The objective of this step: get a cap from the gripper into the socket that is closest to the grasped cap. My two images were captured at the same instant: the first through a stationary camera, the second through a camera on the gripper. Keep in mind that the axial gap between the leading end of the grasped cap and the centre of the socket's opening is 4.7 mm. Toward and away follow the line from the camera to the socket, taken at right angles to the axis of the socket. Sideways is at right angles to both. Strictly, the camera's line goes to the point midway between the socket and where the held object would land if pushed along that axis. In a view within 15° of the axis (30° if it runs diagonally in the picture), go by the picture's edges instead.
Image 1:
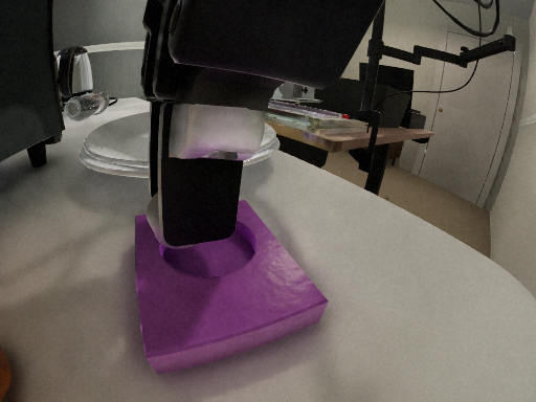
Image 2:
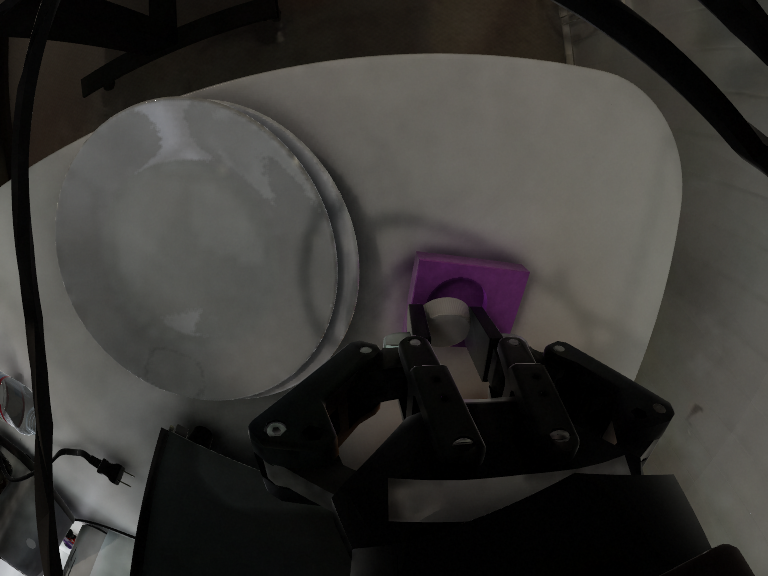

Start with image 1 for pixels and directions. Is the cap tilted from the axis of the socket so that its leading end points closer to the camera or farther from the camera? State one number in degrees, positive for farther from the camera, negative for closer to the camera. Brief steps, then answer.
Leading end at x=191, y=218
10 mm back along its center line: x=180, y=196
If it were straight, that would be at x=189, y=194
The difference has a component of 1.1 px closer to the camera
At about 1.38 px/mm, that's 1.1 / 1.38 = 0.8 mm
Its back end leans asin(0.8 / 10) = 5° that way, so its leading end points farther from the camera
So: 5

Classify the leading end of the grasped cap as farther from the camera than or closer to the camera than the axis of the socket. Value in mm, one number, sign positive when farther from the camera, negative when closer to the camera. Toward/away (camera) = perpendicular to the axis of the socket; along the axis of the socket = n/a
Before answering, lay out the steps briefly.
Image 1: leading end at x=191, y=218, socket at x=207, y=241
Image 2: leading end at x=442, y=316, socket at x=456, y=306
Let g be the gap along the axis, d the offset away from image 1's camera, and s the offset to the right in image 1
s ≈ -5.4 mm
In image 1 it looks 8.1 mm out along the axis: 0.78 g + 0.62 d + 0.03 s = 8.1
In image 2 it looks 1.1 mm out along the axis: 0.54 g - 0.61 d - 0.58 s = 1.1
Solving: g = 4.7 mm, d = 7.5 mm
So: 7.5

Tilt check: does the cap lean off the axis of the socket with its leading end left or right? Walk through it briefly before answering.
Leading end at x=191, y=218
10 mm back along its center line: x=180, y=196
If it were straight, that would be at x=189, y=194
The difference has a component of 8.6 px left
At about 2.92 px/mm, that's 8.6 / 2.92 = 2.9 mm
Its back end leans asin(2.9 / 10) = 17° that way, so its leading end points right
So: right
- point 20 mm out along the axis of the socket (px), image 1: x=205, y=188
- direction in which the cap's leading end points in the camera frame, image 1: [0.16, 0.78, 0.61]
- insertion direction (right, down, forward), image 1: [-0.10, 0.87, 0.47]
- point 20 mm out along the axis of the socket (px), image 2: x=467, y=326
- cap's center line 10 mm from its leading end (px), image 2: x=445, y=331
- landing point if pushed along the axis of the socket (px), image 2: x=440, y=312
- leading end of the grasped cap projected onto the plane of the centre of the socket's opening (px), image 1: x=192, y=229
